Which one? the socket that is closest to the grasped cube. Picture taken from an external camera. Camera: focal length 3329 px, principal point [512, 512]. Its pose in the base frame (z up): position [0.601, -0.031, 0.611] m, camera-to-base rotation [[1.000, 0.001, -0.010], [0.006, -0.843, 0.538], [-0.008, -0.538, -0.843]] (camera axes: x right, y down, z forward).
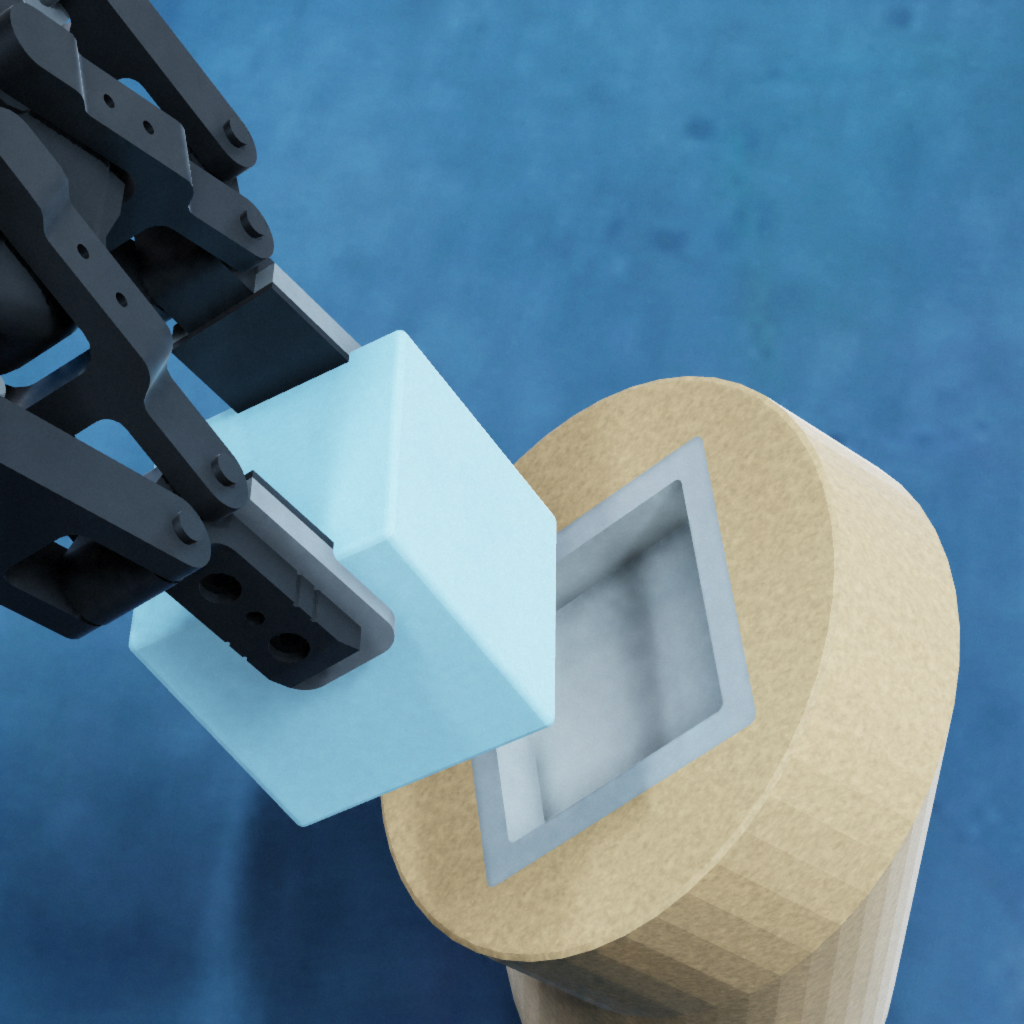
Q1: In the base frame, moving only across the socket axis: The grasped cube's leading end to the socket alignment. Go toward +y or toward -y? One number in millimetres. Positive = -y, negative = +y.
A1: -13.6
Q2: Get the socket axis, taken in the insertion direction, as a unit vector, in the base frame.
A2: [0.69, 0.00, -0.73]
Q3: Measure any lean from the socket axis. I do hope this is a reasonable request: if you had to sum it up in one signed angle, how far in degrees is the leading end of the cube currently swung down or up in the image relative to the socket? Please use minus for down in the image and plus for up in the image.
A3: -17°
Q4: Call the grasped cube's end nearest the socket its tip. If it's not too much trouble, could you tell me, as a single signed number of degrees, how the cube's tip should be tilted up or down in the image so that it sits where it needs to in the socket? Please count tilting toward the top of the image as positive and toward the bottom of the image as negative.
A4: +17°
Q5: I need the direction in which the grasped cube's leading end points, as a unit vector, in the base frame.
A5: [0.52, -0.23, -0.83]
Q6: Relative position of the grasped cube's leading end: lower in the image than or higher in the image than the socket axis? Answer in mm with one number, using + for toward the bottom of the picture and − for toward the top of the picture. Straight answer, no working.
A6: 15.0
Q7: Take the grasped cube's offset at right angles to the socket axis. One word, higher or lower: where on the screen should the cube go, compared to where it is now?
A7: higher
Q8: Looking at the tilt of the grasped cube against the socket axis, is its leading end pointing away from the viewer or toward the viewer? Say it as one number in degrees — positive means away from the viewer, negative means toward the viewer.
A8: 0
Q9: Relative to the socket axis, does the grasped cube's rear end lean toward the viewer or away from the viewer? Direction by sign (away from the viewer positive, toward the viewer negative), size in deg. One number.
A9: 0
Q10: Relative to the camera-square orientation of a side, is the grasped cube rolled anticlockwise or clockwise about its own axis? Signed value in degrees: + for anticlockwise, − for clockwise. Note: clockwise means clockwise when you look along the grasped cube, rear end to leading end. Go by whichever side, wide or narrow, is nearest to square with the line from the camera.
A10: -30
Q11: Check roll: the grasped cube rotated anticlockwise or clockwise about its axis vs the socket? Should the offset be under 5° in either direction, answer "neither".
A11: neither
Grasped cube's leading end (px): [431, 672]
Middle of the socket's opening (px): [595, 659]
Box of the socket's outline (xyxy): [478, 476, 724, 845]
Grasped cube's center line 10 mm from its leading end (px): [399, 636]
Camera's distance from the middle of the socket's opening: 58.8 cm
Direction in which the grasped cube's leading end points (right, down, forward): [0.52, 0.64, 0.57]
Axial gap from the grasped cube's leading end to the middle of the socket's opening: 33.2 mm
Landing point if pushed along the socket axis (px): [565, 740]
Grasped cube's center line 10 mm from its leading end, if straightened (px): [389, 650]
